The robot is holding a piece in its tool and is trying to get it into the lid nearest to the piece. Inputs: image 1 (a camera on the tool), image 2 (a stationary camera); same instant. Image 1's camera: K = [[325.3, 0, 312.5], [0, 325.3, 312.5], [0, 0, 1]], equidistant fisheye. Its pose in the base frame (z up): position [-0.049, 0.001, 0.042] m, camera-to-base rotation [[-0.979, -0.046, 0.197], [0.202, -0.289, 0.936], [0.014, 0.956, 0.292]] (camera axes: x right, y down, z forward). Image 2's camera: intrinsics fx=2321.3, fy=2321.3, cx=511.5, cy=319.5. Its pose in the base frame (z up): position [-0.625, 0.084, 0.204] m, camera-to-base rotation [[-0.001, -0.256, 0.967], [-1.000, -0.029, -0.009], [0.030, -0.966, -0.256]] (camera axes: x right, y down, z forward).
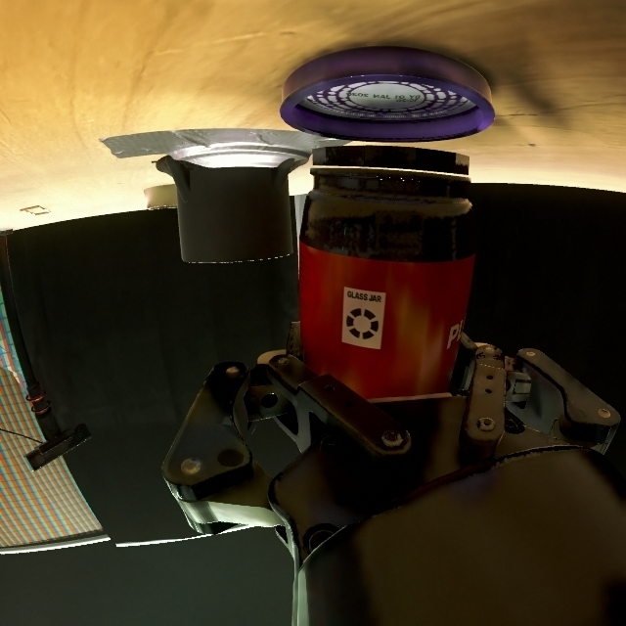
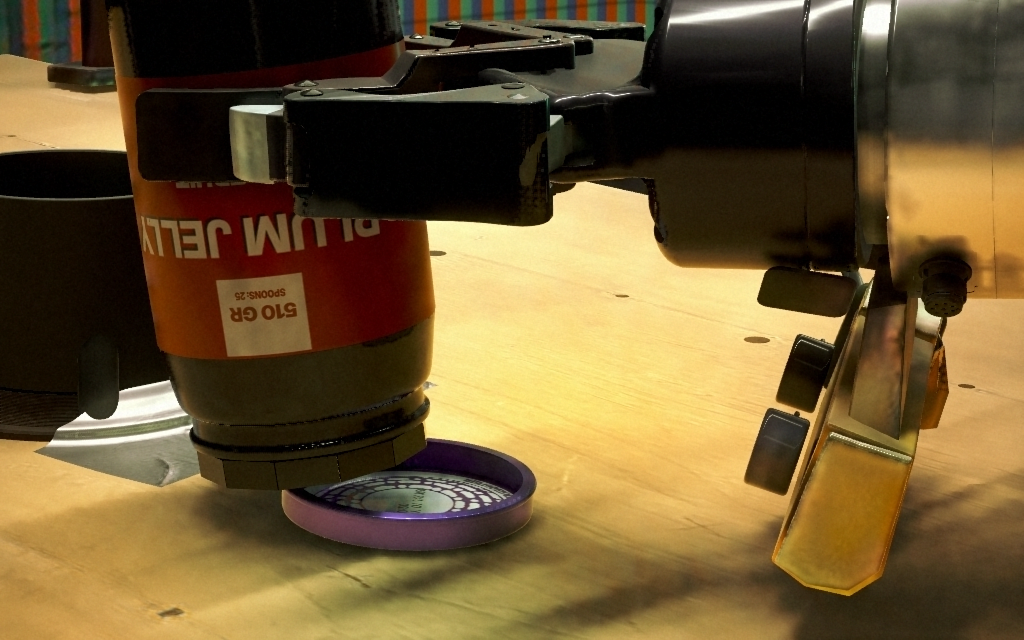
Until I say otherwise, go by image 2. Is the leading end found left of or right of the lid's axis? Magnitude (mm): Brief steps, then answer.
Leading end at (315, 455), lid at (408, 476)
Gap along the axis ≈ 5.6 mm
Pushed straight in, it lands at (315, 475)
Its miss has a component of 93.3 px left
Scale that way ≈ 3.86 px/mm
Offset = 93.3 / 3.86 = 24.2 mm
So: left, 24.2 mm
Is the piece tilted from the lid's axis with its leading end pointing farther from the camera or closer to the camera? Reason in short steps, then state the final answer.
If it were straight, the piece would be seen about 72° from end-on
It's seen about 75° from end-on
Its back end leans 75 - 72 = 3° farther from the camera, so its leading end points closer to the camera
So: closer
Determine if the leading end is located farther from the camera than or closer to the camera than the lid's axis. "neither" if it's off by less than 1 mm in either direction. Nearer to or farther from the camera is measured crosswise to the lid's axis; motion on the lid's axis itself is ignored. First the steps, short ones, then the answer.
Image 2: leading end at (315, 455), lid at (408, 476)
Image 1: leading end at (391, 149), lid at (387, 117)
Let g be the gap along the axis, d the offset away from image 2's camera, and s the offset to the right in image 2
s ≈ -24.2 mm
In image 2 it looks 5.0 mm out along the axis: 0.95 g + 0.32 d + 0.01 s = 5.0
In image 1 it looks 1.0 mm across the axis (right is positive): -1.0 d - 0.03 s = 1.0
Solving: g = 5.6 mm, d = -0.3 mm
So: neither
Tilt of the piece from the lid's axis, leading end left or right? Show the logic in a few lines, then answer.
Leading end at (315, 455)
50 mm back along its center line: (289, 266)
If it were straight, that would be at (317, 267)
The difference has a component of 27.6 px left
At about 3.96 px/mm, that's 27.6 / 3.96 = 7.0 mm
Its back end leans asin(7.0 / 50) = 8° that way, so its leading end points right
So: right
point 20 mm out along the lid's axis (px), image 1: (388, 178)
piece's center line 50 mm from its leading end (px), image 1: (385, 271)
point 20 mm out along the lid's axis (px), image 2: (410, 402)
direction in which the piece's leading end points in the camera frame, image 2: [0.11, 0.97, 0.22]
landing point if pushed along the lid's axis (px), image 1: (390, 135)
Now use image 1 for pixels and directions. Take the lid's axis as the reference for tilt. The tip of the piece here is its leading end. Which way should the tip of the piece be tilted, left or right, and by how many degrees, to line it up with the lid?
Left, 2 degrees
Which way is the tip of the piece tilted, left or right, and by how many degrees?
Right, 2 degrees
